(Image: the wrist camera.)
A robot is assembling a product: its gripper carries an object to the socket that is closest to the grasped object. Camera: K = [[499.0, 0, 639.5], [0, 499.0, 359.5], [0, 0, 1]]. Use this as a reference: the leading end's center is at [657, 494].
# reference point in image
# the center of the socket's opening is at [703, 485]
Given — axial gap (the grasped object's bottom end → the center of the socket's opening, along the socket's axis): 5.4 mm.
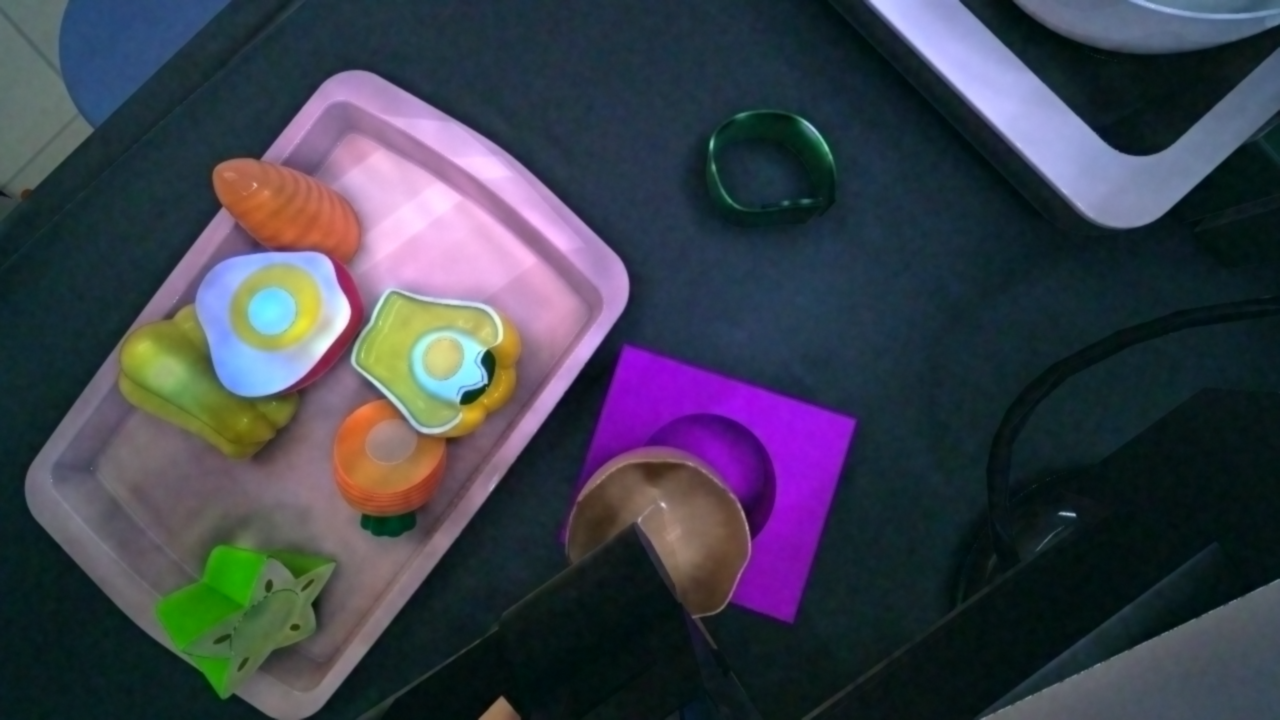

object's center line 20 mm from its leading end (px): [657, 527]
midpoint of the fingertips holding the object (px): [589, 578]
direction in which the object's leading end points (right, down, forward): [0.03, -0.17, 0.98]
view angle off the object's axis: 25 degrees
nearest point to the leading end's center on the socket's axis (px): [705, 489]
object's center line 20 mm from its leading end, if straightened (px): [656, 511]
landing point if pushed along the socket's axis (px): [657, 490]
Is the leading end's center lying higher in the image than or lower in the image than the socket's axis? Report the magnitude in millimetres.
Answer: 1.6 mm lower
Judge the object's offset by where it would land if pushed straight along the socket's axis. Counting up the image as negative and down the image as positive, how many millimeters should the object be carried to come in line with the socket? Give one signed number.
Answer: -1.6 mm
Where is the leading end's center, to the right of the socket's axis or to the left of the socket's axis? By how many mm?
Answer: 14.4 mm left
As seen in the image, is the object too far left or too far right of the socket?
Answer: Too far left
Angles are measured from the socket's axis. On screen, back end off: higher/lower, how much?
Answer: Lower, 12°
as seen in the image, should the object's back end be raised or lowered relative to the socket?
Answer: it should be raised.
